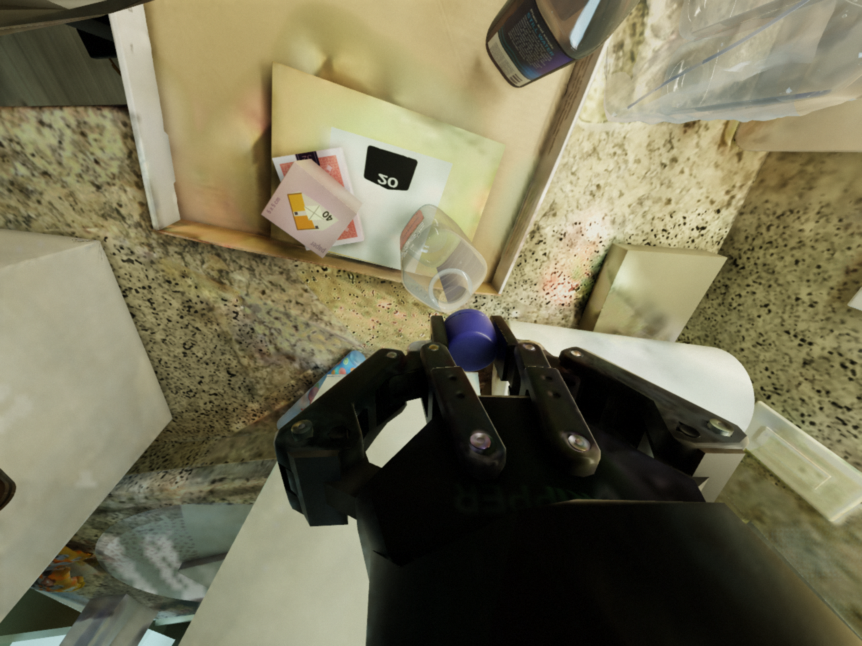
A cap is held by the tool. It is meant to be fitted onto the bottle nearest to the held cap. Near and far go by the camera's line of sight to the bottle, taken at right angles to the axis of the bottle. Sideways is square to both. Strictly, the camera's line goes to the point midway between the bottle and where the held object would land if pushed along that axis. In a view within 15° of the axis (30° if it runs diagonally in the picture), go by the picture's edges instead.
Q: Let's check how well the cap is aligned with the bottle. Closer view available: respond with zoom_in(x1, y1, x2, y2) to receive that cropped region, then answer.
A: zoom_in(420, 260, 530, 370)
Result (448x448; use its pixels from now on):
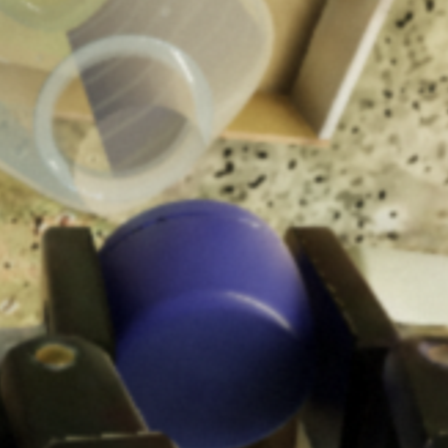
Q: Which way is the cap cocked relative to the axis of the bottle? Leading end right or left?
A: right
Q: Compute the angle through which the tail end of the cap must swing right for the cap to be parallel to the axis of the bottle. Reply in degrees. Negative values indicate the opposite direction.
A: 6
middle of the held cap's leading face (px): [187, 279]
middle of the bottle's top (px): [141, 167]
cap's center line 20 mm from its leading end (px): [206, 374]
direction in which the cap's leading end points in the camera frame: [-0.02, -0.60, 0.80]
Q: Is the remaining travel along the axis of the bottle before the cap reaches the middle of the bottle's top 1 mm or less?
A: no
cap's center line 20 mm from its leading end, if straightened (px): [220, 362]
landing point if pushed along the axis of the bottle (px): [143, 165]
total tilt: 7°
